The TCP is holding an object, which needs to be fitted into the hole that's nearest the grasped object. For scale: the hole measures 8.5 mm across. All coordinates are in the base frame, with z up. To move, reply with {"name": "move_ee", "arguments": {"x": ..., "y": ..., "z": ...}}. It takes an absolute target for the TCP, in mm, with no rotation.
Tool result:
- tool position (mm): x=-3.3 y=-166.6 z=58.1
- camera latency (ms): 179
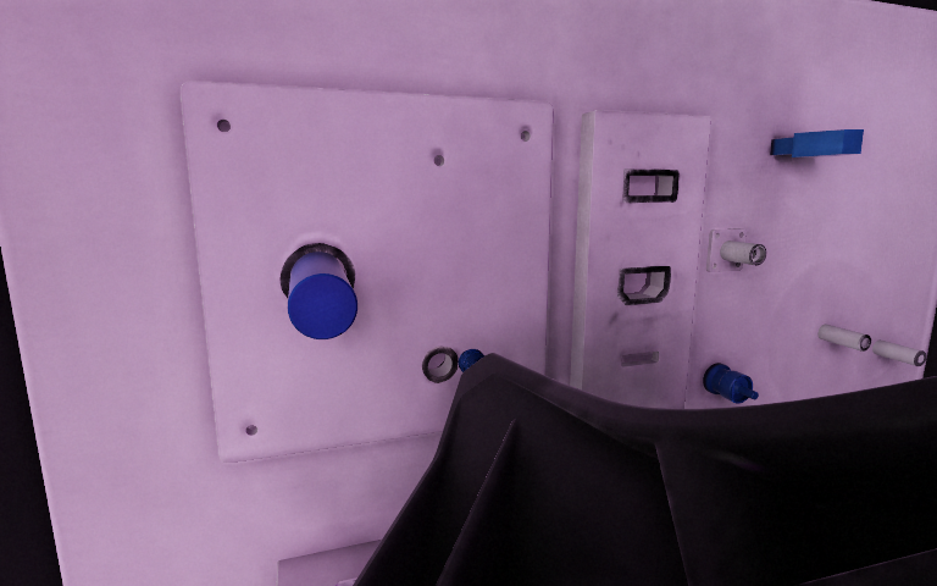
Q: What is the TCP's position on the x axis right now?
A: -3.3 mm

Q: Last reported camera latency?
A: 179 ms
